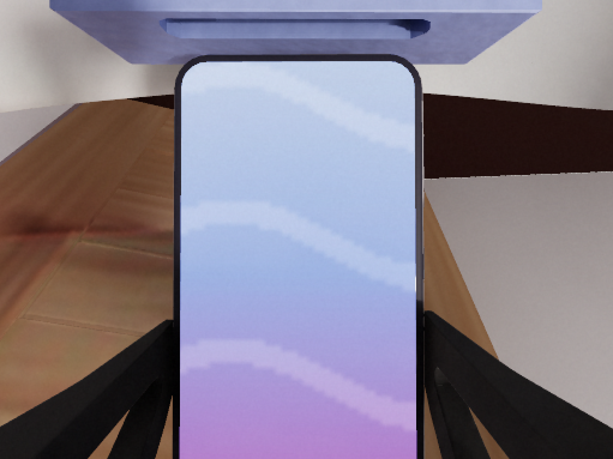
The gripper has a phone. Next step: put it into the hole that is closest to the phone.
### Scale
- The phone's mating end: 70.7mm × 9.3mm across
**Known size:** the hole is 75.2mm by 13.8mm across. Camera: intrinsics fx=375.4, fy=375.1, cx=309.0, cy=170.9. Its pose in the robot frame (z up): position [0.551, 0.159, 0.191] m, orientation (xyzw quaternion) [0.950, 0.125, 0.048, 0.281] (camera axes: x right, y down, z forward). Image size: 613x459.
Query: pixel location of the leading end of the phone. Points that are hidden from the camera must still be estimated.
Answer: (299, 55)

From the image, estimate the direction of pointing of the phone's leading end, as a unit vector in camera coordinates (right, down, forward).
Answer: [0.00, -1.00, 0.02]

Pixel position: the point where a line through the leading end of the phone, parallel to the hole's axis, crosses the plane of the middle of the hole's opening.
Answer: (299, 31)

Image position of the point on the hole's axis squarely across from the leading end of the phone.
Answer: (297, 53)

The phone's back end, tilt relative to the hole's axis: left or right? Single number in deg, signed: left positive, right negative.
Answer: 0.6

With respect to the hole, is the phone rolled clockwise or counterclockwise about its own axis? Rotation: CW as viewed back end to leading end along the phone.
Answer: counterclockwise

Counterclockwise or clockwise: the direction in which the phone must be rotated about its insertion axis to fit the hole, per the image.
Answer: clockwise

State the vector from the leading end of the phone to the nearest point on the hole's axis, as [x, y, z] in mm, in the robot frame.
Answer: [-0.7, 0.7, 1.2]

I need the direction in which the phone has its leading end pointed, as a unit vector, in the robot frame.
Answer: [-0.20, 0.80, -0.56]

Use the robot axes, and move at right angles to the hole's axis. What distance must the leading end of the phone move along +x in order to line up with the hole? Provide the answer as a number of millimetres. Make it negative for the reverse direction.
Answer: -1

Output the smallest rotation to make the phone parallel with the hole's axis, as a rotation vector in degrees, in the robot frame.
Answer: [-1, 0, 0]

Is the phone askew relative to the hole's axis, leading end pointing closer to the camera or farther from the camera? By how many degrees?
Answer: 0.6° closer
